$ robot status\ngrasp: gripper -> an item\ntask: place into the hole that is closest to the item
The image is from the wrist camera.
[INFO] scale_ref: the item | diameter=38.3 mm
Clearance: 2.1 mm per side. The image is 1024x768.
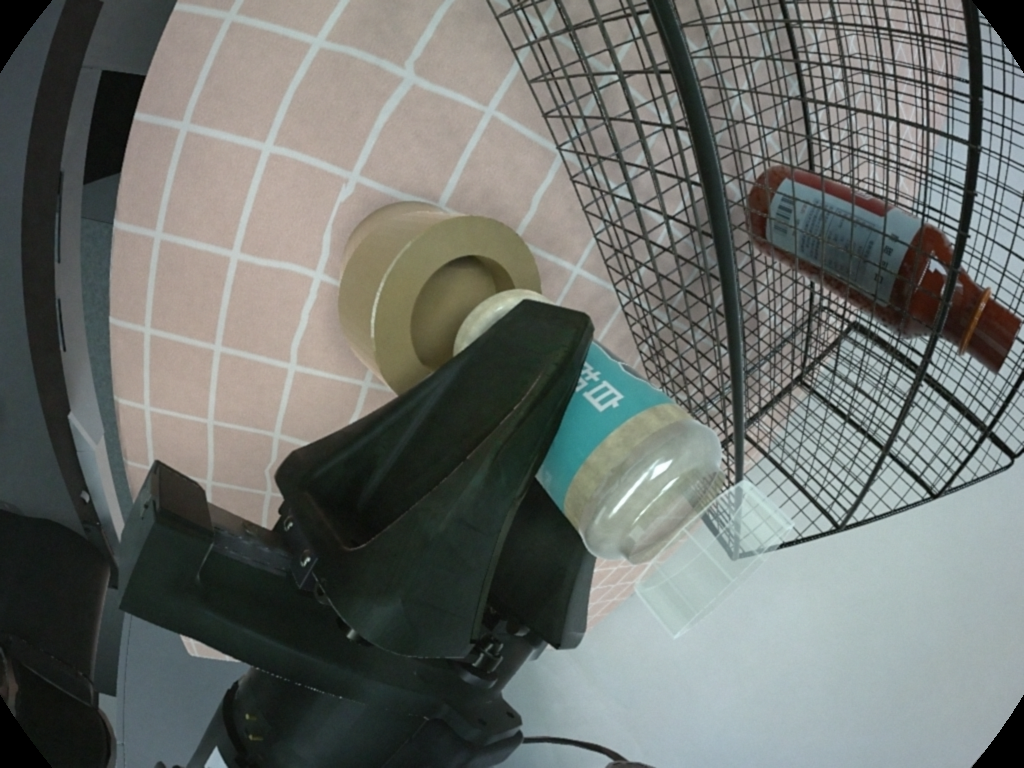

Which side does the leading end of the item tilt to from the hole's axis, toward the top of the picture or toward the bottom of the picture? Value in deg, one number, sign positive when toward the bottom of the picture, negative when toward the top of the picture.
-12
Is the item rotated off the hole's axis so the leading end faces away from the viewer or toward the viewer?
away
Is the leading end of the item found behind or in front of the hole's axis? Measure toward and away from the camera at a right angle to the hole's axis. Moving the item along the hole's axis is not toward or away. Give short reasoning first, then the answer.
Leading end at (505, 341), hole at (468, 319)
Gap along the axis ≈ 10.9 mm
Pushed straight in, it lands at (485, 331)
Its miss has a component of 20.9 px away from the viewer
Scale that way ≈ 2.29 px/mm
Offset = 20.9 / 2.29 = 9.1 mm
Answer: behind
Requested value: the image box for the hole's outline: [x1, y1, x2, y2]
[410, 255, 517, 379]
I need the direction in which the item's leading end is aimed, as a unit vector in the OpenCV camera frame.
[-0.47, -0.54, 0.70]
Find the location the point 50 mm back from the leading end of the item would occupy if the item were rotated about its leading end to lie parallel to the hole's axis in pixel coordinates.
(631, 403)
